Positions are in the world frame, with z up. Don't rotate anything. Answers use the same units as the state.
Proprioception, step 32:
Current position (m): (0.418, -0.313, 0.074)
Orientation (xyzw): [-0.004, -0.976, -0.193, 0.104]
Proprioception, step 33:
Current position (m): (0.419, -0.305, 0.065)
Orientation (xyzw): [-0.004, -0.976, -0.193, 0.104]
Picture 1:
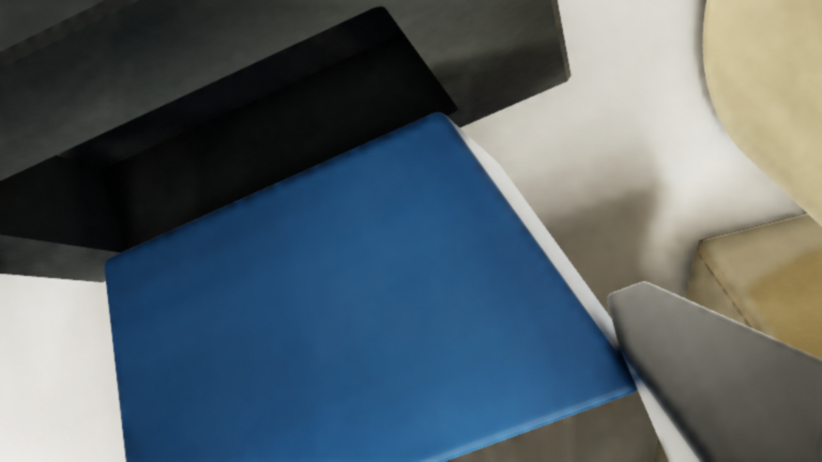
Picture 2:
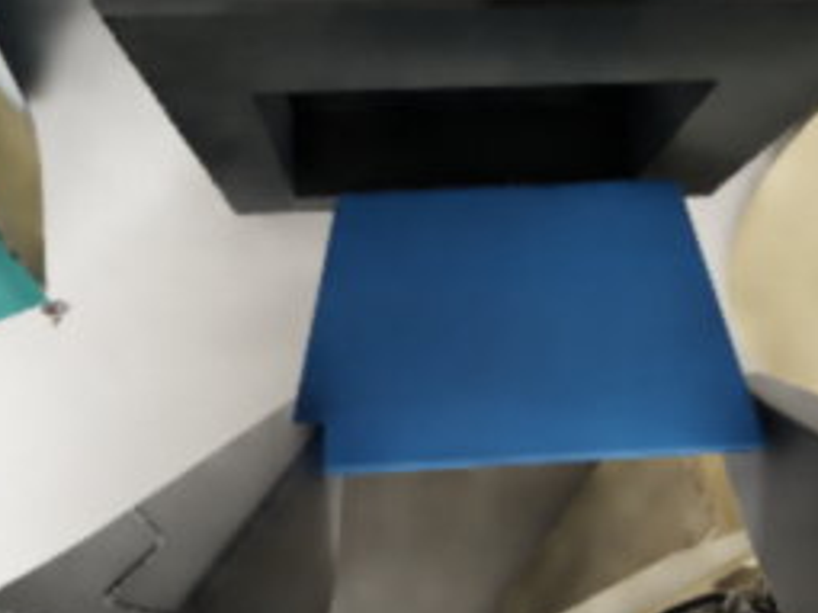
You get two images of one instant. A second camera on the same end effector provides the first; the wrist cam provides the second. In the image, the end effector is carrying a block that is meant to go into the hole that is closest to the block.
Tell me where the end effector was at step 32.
(0.418, -0.313, 0.074)
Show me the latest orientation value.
[-0.004, -0.976, -0.193, 0.104]
